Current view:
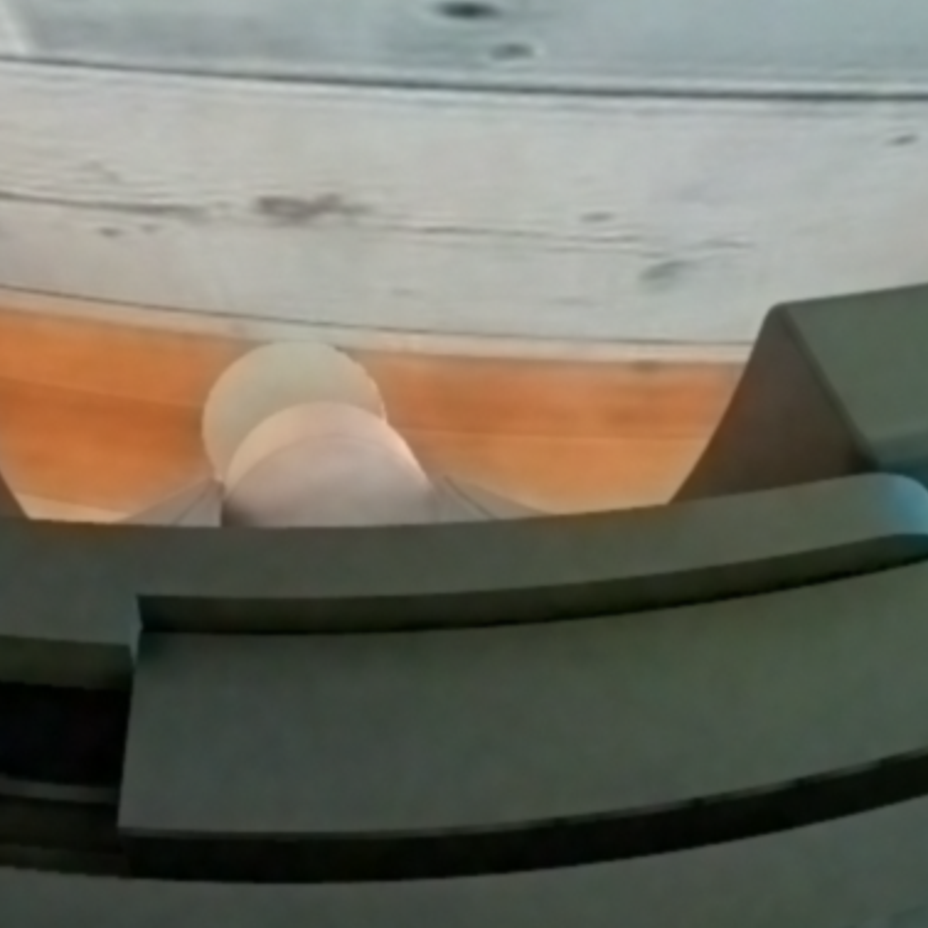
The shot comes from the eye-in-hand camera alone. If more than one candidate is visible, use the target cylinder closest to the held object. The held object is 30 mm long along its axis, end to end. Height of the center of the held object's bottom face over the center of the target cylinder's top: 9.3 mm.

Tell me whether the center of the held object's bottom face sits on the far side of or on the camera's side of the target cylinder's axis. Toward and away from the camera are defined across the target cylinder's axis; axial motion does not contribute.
camera's side
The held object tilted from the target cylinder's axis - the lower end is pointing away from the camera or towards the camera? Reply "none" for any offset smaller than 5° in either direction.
away
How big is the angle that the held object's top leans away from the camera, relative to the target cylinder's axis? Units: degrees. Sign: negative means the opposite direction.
-28
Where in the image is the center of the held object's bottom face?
[323, 493]
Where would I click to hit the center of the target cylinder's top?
[292, 421]
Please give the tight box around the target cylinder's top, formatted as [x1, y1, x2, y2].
[201, 338, 384, 508]
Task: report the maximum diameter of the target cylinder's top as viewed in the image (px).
184 px
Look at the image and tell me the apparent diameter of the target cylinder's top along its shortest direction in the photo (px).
168 px
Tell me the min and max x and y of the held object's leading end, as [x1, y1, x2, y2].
[225, 401, 420, 582]
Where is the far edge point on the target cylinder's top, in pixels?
[264, 343]
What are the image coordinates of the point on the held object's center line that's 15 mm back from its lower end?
[327, 517]
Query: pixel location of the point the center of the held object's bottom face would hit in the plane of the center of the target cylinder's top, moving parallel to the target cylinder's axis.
[328, 507]
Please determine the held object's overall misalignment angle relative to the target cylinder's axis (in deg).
28°
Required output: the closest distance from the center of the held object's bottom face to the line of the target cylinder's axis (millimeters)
15.8 mm
